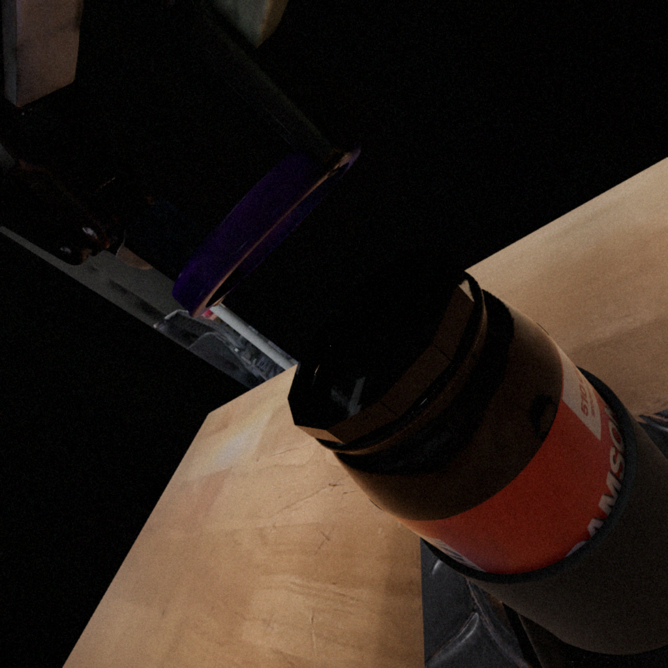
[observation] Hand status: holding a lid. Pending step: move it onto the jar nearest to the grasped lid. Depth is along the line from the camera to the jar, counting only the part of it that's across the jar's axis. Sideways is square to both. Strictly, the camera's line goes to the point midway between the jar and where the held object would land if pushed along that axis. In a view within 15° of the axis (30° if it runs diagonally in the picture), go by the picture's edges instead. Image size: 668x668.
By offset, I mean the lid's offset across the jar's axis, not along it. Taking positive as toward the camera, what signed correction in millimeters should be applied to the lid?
+20.7 mm

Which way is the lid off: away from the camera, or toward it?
away

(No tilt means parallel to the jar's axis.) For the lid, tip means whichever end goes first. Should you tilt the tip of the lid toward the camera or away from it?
away

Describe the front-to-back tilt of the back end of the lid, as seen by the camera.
Leaning away from the camera

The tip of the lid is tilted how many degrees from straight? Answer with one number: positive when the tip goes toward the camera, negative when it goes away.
+9°

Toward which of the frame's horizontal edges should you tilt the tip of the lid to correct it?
Toward the top edge

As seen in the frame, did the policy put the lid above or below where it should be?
Above

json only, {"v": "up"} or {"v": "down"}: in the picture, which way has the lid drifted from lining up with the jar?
{"v": "up"}
